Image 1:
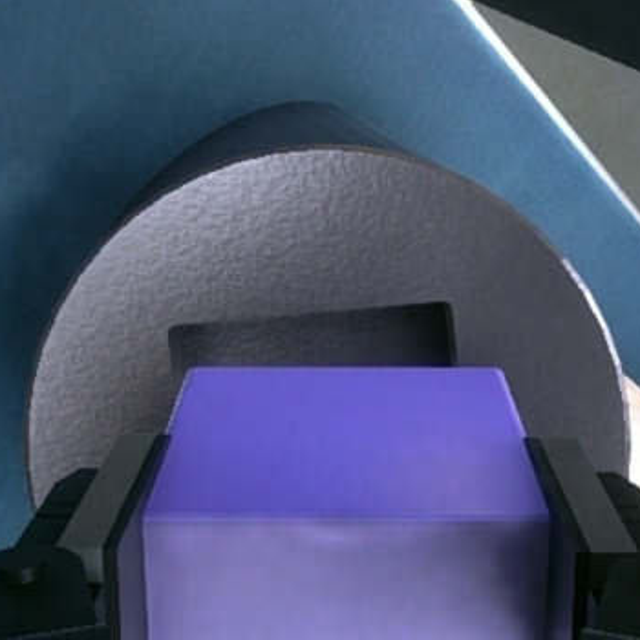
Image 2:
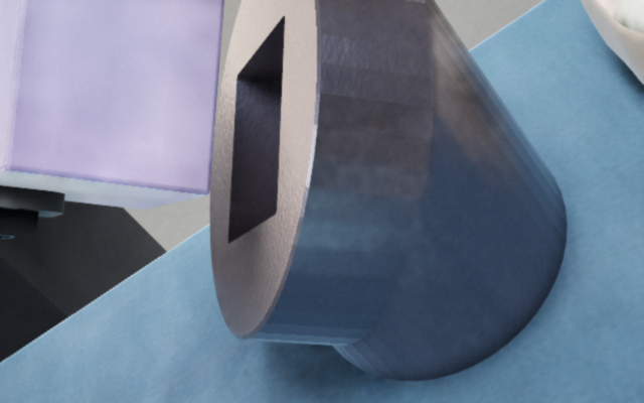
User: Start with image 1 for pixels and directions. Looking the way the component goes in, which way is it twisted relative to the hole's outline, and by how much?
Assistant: Clockwise, 5.2°
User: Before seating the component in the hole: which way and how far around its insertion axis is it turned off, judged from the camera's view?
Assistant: clockwise 5.2°
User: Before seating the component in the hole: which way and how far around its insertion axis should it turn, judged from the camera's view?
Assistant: counterclockwise 5.2°
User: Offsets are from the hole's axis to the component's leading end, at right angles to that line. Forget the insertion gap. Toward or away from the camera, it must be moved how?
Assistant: Toward the camera
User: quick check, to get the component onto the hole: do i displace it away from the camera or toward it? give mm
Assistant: toward the camera, 3 mm
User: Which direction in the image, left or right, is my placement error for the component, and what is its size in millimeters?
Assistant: Right, 4 mm
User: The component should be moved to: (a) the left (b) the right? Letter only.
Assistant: a
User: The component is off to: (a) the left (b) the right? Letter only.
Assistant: b
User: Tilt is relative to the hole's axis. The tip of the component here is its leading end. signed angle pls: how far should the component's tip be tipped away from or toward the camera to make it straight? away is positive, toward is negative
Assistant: +9.5°
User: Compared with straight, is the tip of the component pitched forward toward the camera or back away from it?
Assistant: The tip is pitched forward toward the camera.
